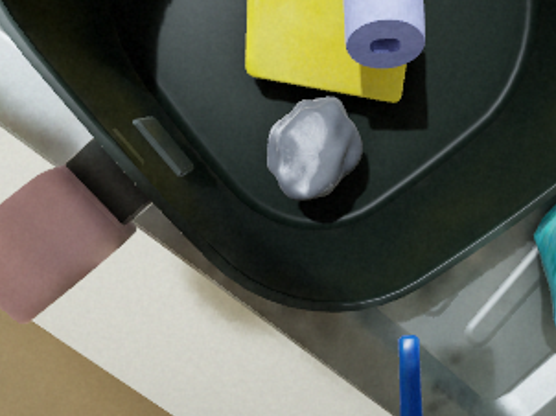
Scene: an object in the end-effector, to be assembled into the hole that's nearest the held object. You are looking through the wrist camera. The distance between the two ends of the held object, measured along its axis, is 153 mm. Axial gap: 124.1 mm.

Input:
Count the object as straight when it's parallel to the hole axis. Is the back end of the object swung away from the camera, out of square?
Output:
Yes
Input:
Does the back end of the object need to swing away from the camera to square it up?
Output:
No
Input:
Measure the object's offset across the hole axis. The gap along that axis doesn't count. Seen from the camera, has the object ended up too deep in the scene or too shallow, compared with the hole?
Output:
Too shallow
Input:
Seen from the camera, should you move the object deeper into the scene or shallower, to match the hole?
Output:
Deeper
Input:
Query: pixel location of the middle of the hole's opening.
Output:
[385, 45]
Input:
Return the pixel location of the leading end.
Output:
[408, 335]
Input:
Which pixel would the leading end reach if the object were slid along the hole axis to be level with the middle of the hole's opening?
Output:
[395, 39]
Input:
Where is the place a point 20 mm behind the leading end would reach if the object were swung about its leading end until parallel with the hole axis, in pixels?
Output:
[410, 381]
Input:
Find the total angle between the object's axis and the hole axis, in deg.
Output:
5.0
